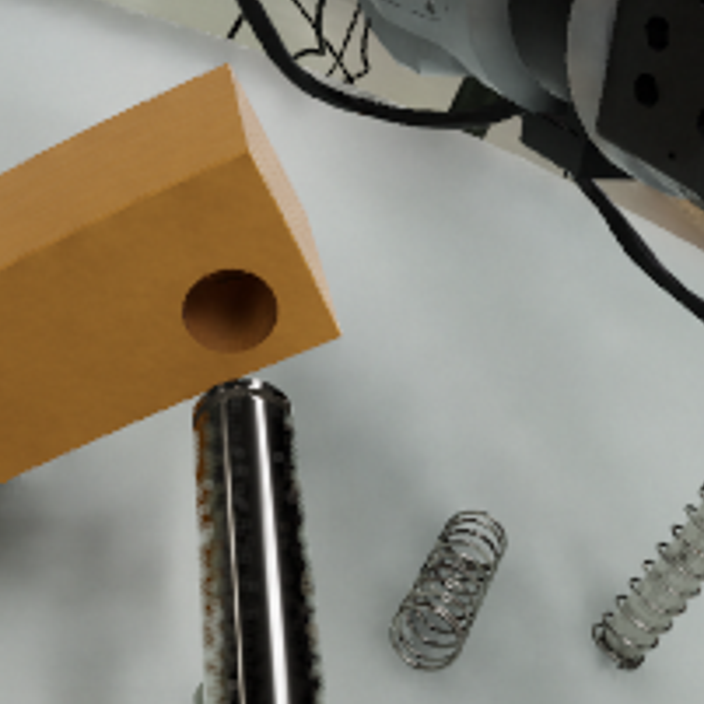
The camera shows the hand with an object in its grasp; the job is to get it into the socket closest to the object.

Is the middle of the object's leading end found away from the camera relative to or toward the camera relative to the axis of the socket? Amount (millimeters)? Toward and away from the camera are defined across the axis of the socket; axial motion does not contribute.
toward, 2.3 mm
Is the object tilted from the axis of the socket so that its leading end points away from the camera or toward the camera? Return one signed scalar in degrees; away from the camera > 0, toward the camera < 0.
-10
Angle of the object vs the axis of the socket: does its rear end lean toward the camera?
no
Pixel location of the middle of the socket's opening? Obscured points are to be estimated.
(230, 311)
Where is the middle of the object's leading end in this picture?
(242, 413)
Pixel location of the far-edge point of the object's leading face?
(246, 448)
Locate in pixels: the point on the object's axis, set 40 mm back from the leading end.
(264, 689)
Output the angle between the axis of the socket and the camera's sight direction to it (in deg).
27 deg
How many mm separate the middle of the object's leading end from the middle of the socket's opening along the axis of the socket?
31.9 mm
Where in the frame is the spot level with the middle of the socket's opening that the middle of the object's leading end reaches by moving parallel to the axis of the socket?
(229, 298)
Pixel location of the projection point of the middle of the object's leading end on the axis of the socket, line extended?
(243, 428)
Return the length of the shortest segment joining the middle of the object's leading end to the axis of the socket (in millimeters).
2.3 mm
